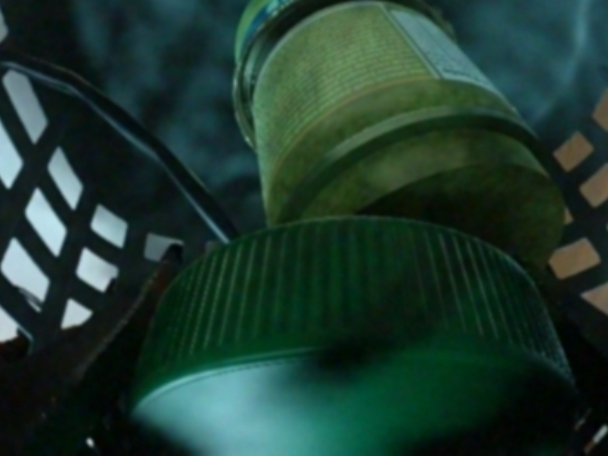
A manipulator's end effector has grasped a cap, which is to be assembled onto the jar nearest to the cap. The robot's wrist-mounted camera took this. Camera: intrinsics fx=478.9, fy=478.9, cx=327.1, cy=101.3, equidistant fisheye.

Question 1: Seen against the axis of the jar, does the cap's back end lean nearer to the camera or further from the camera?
Nearer
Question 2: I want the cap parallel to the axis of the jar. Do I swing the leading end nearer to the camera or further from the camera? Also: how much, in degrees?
12 degrees nearer
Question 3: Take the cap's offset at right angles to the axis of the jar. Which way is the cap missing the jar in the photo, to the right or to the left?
It's missing it to the left.
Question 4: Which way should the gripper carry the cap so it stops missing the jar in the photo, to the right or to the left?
It should carry it to the right.
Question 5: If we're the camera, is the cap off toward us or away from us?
toward us
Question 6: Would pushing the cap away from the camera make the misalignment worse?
No
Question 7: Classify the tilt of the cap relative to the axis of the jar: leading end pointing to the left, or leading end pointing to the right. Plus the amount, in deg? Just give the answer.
7 degrees right
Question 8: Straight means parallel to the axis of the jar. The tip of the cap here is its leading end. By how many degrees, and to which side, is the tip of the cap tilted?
7° to the right
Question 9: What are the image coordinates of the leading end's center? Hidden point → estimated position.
[349, 369]
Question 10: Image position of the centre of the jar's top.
[441, 276]
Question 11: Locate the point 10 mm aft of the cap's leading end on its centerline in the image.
[351, 418]
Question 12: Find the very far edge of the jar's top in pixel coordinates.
[450, 336]
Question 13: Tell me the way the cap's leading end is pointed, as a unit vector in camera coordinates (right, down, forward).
[0.00, -0.39, 0.92]
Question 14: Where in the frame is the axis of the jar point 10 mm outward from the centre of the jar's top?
[458, 316]
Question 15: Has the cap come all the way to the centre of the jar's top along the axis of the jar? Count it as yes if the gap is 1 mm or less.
No
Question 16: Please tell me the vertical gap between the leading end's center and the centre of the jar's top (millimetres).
18
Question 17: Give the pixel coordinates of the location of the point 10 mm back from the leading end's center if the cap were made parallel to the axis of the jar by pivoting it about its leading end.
[362, 421]
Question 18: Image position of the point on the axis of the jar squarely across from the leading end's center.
[471, 348]
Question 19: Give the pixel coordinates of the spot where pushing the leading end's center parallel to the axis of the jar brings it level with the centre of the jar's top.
[330, 288]
